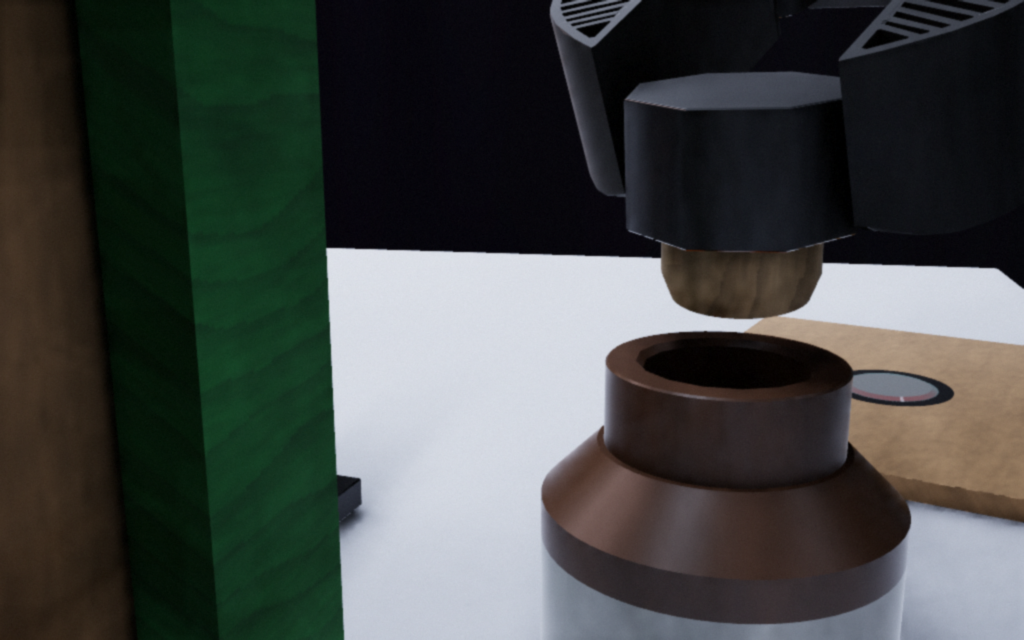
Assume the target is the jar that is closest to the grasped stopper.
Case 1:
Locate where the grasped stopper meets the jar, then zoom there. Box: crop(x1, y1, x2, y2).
crop(450, 50, 960, 560)
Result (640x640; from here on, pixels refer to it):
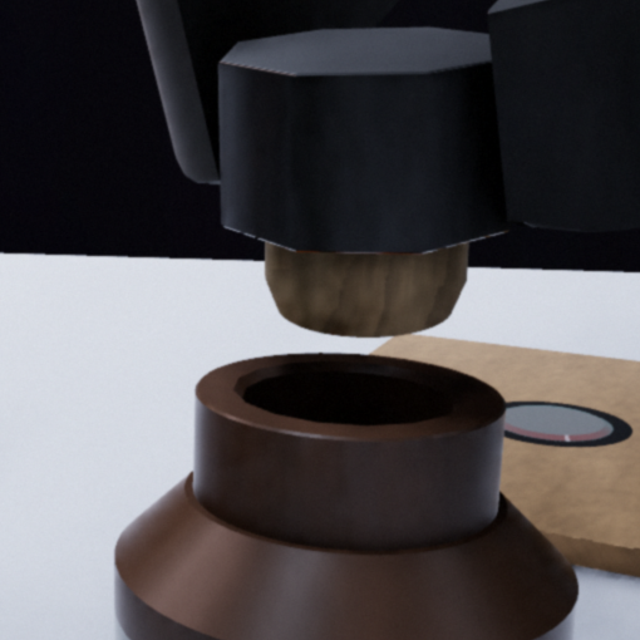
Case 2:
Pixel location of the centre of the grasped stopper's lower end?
(363, 308)
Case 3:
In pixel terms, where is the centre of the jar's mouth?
(347, 390)
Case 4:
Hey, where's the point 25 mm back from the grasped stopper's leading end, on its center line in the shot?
(368, 86)
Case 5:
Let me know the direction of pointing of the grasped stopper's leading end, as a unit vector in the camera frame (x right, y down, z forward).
[0.06, 0.94, 0.35]
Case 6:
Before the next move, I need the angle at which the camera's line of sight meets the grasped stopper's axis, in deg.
71°
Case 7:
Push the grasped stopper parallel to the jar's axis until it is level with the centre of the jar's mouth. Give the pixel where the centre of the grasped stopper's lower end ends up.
(360, 383)
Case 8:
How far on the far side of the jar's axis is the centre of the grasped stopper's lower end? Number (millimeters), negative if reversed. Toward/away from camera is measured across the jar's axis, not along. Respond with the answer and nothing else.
3
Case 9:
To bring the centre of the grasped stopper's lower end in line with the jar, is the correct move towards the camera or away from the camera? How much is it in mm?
Towards, 3 mm
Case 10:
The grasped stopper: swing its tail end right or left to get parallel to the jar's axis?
Right
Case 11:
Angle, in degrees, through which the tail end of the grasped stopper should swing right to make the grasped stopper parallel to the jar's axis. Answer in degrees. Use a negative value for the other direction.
2
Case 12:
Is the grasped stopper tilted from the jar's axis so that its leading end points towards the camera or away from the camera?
Away
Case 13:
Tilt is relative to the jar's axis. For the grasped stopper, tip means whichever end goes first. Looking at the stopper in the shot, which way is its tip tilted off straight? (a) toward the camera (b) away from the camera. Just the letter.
b
